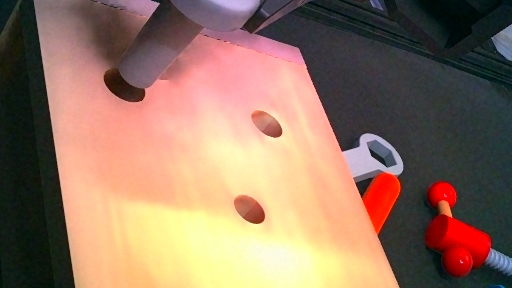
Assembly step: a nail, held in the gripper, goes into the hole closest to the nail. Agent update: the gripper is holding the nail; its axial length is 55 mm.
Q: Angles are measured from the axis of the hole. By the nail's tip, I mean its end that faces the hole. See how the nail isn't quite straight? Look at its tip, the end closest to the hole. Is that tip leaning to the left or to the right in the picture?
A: Left
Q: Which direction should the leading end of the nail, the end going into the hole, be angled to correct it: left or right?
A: right
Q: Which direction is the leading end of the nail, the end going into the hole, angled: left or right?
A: left
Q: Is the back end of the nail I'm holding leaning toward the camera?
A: Yes.
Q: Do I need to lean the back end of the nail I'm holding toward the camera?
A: No.
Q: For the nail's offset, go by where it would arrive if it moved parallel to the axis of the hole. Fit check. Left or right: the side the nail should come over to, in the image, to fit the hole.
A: Left
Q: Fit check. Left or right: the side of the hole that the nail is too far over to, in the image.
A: Right
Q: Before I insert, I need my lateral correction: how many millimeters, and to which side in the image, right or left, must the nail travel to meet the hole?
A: 0.8 mm, left
